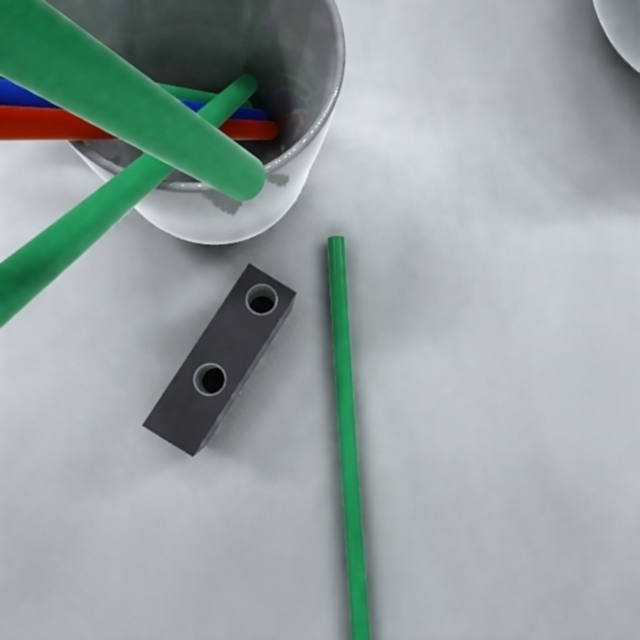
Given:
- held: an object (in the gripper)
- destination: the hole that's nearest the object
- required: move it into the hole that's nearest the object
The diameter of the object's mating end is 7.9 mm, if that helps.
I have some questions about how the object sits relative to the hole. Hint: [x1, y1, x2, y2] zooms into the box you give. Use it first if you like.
[60, 40, 400, 380]
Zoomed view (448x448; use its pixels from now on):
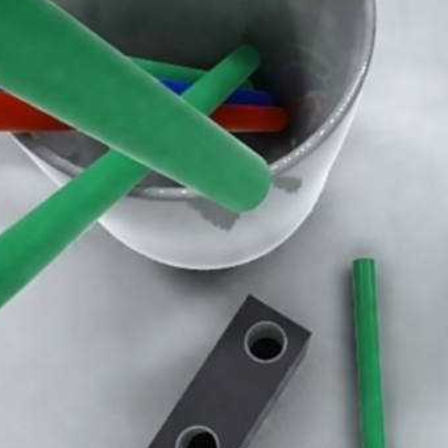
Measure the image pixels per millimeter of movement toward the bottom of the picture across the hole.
3.4
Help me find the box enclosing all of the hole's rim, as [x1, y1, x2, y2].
[246, 323, 284, 360]
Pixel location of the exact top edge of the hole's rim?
[265, 323]
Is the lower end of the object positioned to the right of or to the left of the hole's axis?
left
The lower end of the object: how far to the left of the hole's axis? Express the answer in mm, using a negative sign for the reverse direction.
+2.0
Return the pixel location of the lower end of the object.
[244, 182]
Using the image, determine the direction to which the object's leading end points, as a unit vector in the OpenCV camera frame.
[0.32, 0.04, 0.95]
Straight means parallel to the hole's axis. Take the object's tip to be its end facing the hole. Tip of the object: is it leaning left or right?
Right.
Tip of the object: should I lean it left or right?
Left.
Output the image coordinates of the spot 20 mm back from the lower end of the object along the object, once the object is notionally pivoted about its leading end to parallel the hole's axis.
[237, 105]
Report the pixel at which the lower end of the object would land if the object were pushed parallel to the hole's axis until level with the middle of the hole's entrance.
[258, 339]
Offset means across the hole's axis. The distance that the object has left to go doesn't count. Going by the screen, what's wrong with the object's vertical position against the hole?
It's high
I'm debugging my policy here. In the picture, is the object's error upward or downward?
Upward
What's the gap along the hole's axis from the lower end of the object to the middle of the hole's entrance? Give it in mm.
Unclear from nearly end-on: roughly 100 to 121 mm. A side view would help.
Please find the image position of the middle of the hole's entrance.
[265, 341]
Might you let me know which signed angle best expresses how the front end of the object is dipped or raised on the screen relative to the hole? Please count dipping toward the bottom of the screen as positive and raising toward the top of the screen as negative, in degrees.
-5.4°
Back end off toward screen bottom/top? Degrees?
Toward screen bottom, 5.4°
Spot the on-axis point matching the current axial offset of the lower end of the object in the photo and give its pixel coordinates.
[259, 189]
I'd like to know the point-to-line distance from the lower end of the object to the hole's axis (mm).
2.2 mm
